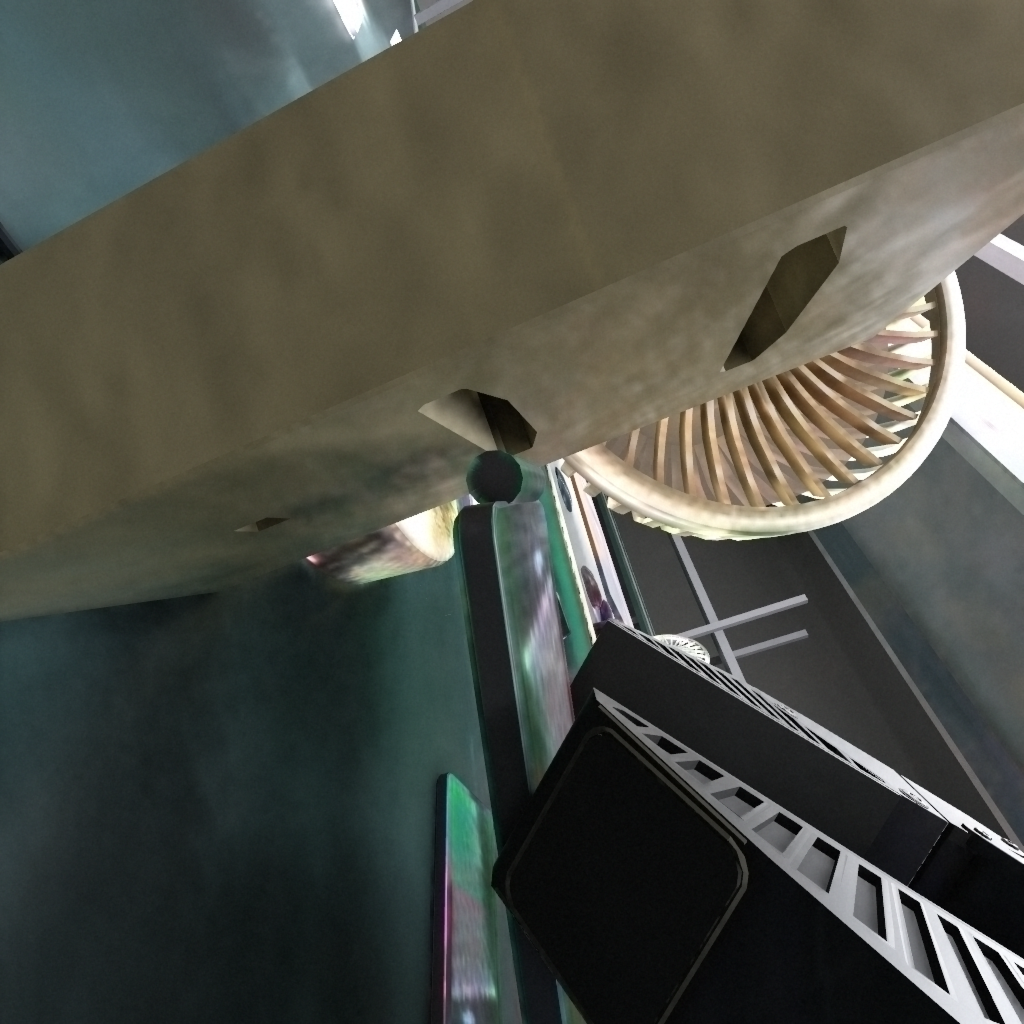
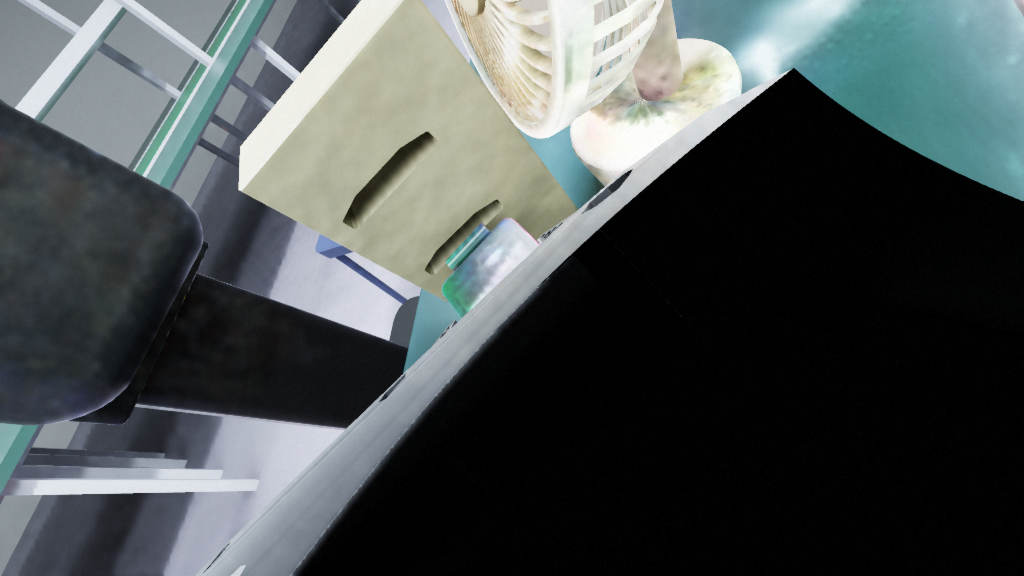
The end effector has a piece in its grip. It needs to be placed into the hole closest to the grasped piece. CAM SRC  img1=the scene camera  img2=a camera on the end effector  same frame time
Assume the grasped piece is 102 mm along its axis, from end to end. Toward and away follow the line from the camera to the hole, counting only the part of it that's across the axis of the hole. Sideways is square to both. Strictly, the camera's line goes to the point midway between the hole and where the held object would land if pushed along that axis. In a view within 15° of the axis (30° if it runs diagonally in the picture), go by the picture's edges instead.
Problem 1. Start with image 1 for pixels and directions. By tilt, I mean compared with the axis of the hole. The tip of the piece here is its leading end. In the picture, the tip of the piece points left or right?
right
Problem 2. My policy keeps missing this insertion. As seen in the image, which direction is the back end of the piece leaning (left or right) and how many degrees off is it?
Left, 11 degrees
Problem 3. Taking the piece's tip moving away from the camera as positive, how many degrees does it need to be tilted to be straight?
6°
